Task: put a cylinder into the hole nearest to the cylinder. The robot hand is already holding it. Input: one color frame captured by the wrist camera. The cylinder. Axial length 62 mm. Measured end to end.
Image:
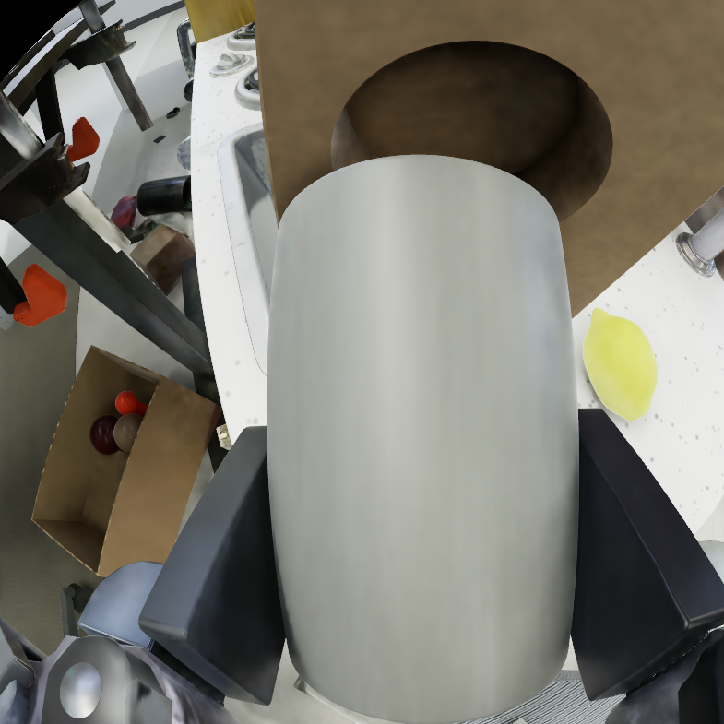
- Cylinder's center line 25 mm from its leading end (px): (421, 395)

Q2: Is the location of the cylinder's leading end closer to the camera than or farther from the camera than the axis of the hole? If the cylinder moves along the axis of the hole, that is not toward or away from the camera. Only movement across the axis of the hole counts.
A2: Farther

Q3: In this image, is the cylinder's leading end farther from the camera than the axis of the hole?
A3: Yes
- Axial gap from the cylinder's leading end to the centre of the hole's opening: 0.0103 m
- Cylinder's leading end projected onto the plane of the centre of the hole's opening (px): (417, 195)
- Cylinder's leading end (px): (417, 238)

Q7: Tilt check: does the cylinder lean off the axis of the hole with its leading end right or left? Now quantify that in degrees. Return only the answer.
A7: 0.4 deg right

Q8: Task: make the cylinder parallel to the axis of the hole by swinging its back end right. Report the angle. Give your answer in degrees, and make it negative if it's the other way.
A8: 0.4
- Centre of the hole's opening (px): (474, 163)

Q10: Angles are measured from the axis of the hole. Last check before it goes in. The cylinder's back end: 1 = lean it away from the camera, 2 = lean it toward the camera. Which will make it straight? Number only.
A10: 2

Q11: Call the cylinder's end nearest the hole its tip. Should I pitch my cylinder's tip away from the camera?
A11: Yes.
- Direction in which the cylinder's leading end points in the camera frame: [-0.03, -1.00, 0.02]
